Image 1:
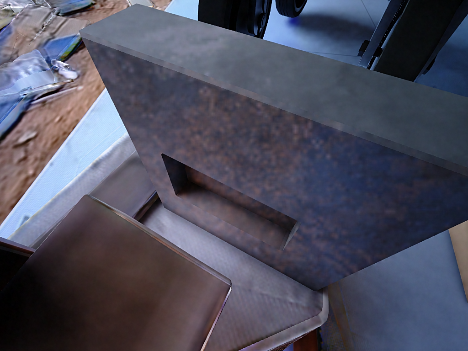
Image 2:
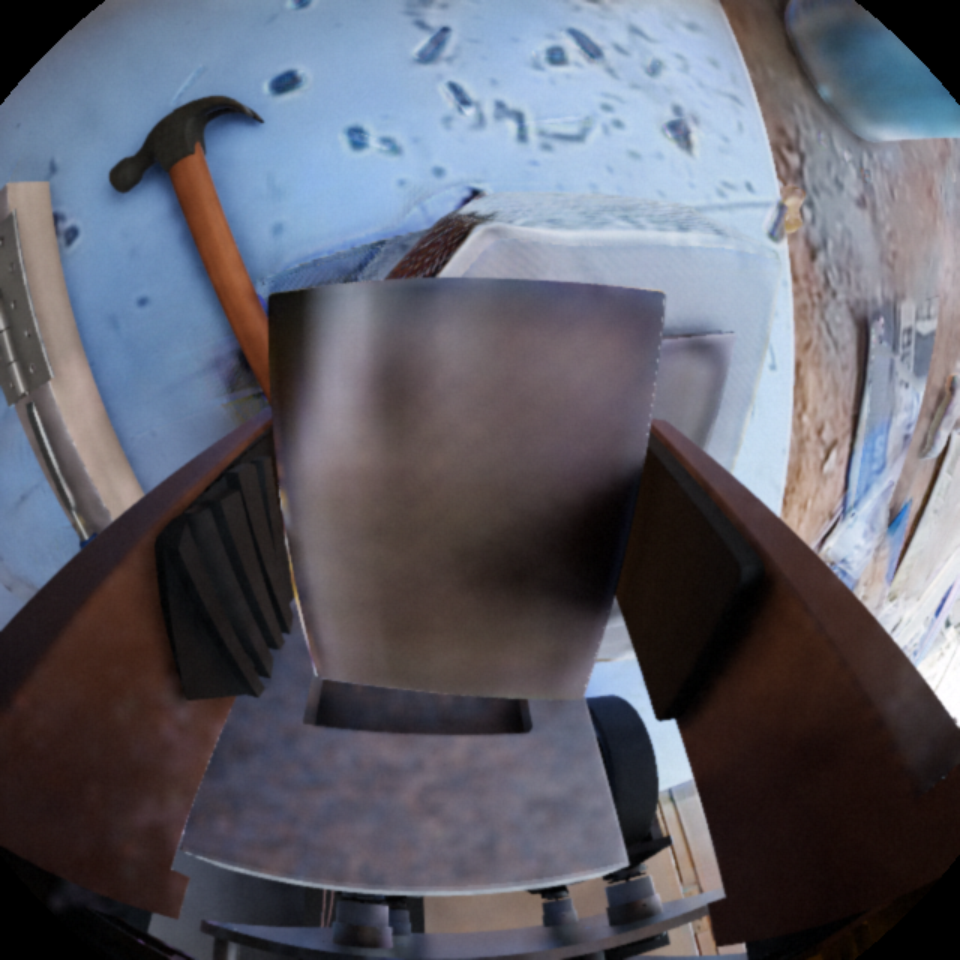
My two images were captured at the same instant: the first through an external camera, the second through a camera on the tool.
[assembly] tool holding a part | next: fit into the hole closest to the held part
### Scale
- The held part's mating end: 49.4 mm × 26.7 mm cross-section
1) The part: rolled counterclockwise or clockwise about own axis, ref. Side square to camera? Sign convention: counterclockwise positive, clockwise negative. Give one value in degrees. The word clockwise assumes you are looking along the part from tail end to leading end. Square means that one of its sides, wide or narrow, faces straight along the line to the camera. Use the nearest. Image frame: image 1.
17
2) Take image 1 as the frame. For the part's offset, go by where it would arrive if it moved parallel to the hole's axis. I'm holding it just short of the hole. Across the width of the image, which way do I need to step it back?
To the right.
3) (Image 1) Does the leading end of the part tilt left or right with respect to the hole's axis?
Left
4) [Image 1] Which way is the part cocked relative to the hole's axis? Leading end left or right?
Left
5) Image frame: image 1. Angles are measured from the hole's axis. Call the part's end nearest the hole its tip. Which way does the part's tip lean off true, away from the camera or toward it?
Toward
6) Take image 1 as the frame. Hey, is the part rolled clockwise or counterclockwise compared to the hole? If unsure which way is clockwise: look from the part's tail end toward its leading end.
Clockwise
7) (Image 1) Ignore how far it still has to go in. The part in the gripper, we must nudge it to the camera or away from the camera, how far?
Away from the camera, 5 mm.
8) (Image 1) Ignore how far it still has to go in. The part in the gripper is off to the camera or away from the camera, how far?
To the camera, 5 mm.
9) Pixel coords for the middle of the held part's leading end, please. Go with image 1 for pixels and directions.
(166, 238)
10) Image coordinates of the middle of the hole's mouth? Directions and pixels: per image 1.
(225, 205)
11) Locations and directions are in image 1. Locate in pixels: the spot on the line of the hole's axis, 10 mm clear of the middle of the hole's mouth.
(211, 226)
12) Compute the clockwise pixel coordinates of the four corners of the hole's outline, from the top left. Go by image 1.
(160, 152), (303, 221), (282, 251), (175, 195)
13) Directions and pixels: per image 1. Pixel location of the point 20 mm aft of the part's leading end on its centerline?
(127, 301)
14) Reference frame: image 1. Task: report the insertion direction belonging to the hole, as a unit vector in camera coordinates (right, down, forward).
[0.48, -0.71, 0.51]
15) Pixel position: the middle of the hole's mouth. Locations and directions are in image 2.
(416, 681)
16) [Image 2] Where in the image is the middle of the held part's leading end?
(453, 653)
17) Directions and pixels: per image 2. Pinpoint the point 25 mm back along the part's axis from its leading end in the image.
(455, 545)
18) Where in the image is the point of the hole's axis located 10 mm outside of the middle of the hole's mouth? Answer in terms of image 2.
(415, 659)
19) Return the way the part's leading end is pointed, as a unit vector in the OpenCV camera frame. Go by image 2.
[-0.05, 0.94, 0.33]
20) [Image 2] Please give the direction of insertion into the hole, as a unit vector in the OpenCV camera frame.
[-0.07, 0.86, 0.50]
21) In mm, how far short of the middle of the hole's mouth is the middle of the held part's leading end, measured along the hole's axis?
23 mm
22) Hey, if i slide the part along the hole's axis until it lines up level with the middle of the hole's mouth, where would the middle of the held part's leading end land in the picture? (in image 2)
(451, 707)
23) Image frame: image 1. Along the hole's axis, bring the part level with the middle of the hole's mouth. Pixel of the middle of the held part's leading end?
(205, 186)
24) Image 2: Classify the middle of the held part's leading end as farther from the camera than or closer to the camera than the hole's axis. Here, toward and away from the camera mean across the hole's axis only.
Closer
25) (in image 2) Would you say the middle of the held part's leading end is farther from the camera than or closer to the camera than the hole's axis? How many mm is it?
8 mm closer
